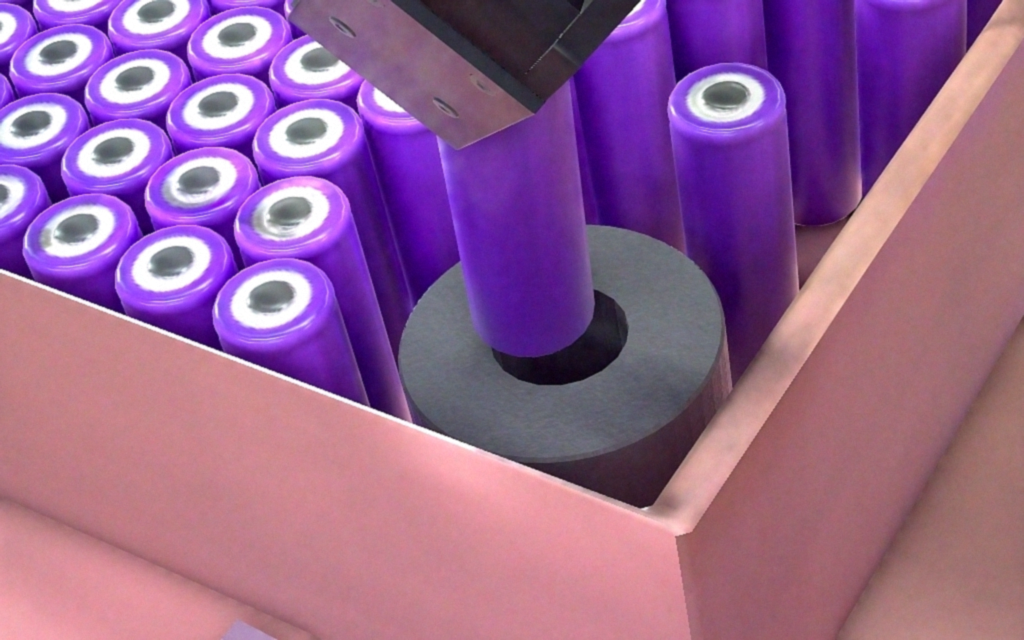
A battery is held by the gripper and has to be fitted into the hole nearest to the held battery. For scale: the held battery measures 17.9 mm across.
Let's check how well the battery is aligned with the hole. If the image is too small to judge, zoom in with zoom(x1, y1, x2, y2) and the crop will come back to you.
zoom(390, 40, 790, 440)
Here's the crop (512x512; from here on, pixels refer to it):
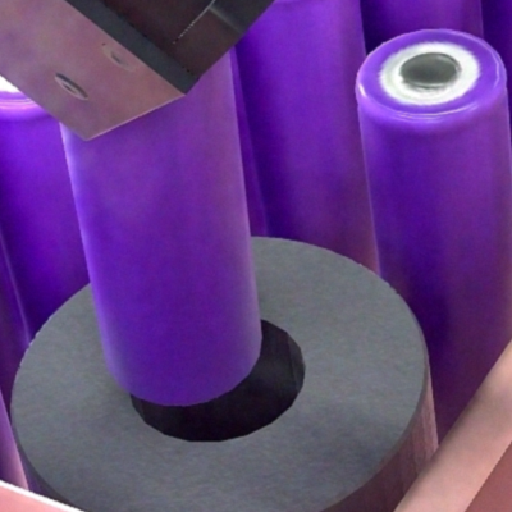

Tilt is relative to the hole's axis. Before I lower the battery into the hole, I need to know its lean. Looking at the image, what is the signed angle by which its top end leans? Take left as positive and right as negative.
-2°

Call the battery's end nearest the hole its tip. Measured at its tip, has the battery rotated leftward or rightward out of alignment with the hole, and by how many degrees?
Leftward, 2°

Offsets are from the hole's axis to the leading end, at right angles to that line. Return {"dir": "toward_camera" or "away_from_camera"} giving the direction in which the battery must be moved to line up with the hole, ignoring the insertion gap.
{"dir": "away_from_camera"}

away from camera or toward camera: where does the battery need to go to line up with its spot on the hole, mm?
away from camera, 0.9 mm

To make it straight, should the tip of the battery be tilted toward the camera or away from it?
The tip should be tilted 6° toward the camera.

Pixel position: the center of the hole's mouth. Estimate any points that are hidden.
[216, 376]

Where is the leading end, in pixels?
[183, 349]

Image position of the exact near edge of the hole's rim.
[230, 440]

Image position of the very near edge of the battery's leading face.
[195, 410]

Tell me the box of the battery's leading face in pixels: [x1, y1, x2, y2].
[105, 289, 261, 411]

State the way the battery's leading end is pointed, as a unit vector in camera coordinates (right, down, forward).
[0.11, 0.63, 0.77]

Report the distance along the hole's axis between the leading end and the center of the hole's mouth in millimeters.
6.3 mm

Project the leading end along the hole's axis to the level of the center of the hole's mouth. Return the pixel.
[191, 387]
